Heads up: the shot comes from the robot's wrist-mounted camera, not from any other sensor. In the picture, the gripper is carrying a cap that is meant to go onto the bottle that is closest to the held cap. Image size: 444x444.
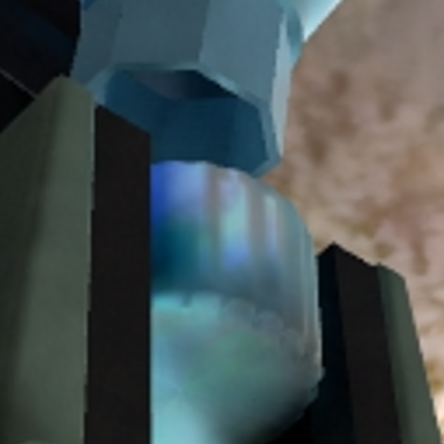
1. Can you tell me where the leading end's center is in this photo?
(179, 255)
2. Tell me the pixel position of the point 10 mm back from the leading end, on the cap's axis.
(179, 321)
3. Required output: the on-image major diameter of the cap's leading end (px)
271
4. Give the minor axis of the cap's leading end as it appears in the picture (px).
180
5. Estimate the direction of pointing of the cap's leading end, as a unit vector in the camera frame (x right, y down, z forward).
[-0.04, -0.76, 0.64]
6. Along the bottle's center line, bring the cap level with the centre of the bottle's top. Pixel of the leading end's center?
(193, 170)
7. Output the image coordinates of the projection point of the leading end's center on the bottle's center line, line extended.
(157, 220)
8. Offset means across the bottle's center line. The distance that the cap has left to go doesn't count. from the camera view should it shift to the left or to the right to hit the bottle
to the left
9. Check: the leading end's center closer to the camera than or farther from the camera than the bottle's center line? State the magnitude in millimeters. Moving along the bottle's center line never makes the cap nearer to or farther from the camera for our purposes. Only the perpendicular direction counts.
5.9 mm farther
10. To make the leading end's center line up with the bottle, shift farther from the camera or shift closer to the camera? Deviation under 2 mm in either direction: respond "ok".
closer
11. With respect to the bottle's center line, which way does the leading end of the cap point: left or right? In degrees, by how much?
7° left
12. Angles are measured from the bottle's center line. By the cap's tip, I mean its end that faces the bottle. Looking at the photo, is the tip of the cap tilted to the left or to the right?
To the left.
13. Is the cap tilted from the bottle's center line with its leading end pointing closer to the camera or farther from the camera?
farther
